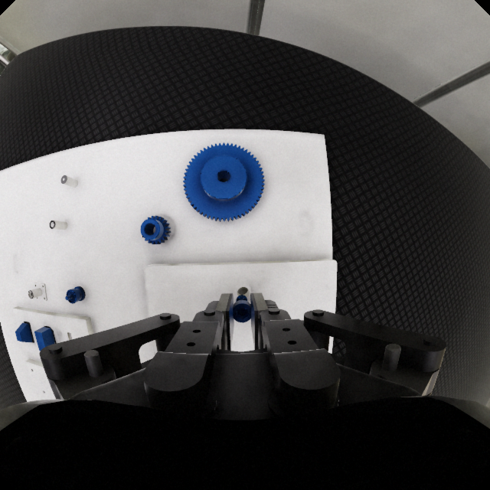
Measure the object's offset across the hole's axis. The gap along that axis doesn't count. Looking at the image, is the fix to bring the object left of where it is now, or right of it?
The fix is to bring it right.
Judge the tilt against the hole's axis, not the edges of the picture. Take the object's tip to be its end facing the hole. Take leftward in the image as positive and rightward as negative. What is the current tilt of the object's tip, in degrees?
-3°
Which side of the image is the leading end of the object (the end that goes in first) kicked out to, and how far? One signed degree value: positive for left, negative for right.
-3°
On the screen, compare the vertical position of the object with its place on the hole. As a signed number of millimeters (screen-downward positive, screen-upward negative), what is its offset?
+3 mm
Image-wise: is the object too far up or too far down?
Too far down
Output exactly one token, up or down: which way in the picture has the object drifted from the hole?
down
